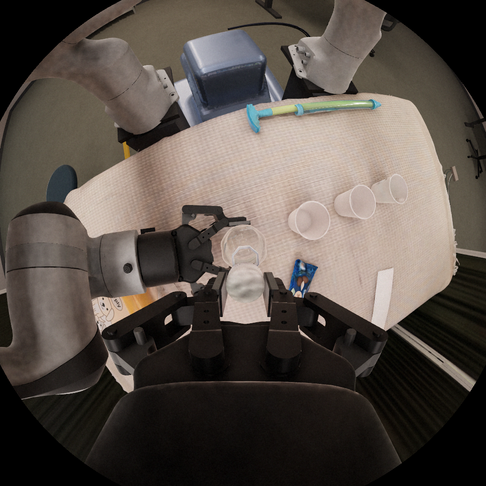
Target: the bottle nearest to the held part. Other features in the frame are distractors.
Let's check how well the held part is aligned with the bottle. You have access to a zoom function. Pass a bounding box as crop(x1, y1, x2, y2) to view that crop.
crop(200, 230, 310, 340)
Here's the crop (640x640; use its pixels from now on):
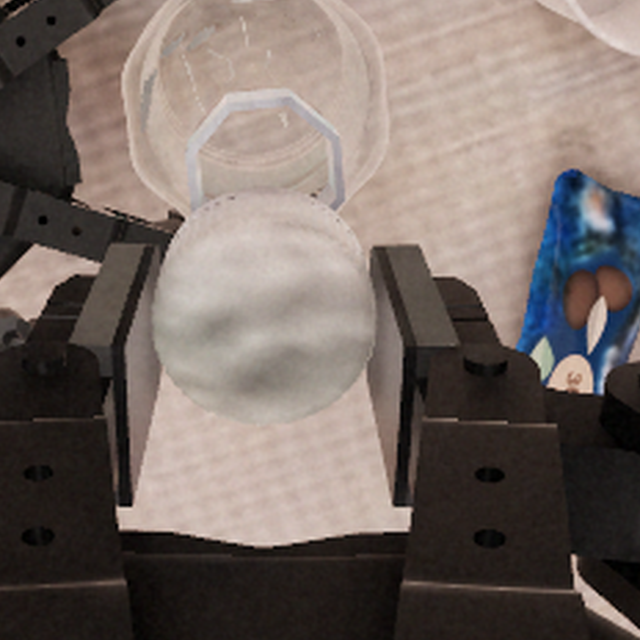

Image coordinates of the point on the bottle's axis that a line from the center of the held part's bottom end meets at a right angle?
(266, 187)

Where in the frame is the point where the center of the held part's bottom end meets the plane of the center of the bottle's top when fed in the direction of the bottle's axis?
(263, 269)

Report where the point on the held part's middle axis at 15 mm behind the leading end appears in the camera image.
(264, 324)

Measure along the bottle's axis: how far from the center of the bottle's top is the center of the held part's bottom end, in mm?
Hard to tell when looking along the axis: about 3 to 21 mm. A side view would help.

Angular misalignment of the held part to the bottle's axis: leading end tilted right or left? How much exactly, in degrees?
right, 1 deg

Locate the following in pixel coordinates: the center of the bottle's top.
(265, 176)

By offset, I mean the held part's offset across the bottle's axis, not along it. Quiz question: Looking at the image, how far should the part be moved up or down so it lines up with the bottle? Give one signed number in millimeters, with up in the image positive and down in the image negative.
+15.1 mm

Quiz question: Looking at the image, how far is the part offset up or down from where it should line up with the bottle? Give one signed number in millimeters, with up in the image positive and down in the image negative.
-15.1 mm

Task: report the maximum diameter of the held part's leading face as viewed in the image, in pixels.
206 px

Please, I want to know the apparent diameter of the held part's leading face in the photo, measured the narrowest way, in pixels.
190 px

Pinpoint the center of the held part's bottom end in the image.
(264, 285)

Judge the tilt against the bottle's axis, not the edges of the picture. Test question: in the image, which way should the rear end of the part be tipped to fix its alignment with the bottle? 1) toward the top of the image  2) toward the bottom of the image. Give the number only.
1

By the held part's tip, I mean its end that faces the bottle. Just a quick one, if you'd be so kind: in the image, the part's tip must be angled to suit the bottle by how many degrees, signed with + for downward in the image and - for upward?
+5°
